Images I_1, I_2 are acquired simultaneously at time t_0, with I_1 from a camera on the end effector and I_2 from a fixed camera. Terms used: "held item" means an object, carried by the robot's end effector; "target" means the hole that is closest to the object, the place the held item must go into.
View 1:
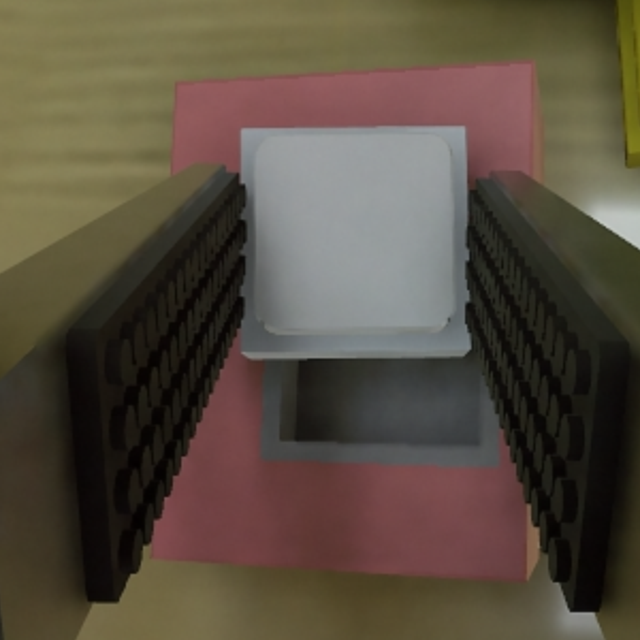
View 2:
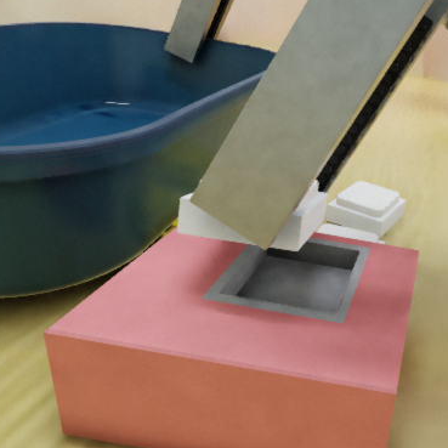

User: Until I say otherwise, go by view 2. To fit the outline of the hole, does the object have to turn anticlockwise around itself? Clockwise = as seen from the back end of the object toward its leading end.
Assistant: No

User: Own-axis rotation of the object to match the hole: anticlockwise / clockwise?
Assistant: Clockwise

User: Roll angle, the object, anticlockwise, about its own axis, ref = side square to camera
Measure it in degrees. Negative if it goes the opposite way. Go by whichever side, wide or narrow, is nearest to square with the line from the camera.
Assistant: -18

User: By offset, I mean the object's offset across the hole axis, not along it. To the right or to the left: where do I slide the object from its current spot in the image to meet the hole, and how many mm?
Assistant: To the right, 11 mm

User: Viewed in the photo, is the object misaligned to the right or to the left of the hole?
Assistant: Left

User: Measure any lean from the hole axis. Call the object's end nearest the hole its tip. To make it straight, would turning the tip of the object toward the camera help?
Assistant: No

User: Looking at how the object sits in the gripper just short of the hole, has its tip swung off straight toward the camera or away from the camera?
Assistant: Its tip has swung 13° toward the camera.

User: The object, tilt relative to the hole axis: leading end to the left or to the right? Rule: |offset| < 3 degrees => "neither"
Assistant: Left

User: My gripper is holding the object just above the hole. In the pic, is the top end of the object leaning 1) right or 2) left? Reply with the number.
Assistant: 1
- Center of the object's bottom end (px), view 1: (355, 252)
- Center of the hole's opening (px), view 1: (379, 341)
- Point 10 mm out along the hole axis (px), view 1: (365, 334)
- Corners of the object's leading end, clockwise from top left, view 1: (248, 149), (459, 147), (464, 357), (248, 359)
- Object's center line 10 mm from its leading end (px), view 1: (354, 236)
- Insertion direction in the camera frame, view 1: [0.23, 0.10, 0.97]
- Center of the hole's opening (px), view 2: (297, 269)
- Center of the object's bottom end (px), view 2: (259, 226)
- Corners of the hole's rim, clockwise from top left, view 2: (267, 234), (360, 251), (335, 313), (218, 293)
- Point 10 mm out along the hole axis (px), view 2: (299, 241)
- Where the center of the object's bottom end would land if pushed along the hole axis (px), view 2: (258, 265)
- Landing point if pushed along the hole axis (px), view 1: (375, 269)

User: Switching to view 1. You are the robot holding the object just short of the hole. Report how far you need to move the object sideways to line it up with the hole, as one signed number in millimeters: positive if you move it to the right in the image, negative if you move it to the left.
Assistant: +1 mm
